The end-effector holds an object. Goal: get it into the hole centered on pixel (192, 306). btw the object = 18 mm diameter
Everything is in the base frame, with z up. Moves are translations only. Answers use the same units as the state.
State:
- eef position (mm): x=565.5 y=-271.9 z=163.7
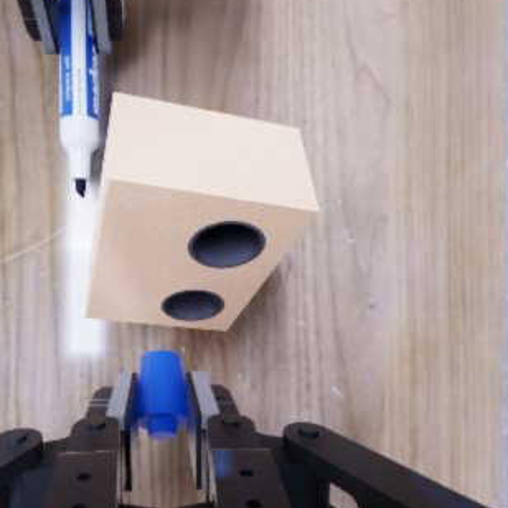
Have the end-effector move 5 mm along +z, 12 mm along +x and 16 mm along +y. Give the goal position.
x=577.5 y=-255.9 z=168.7
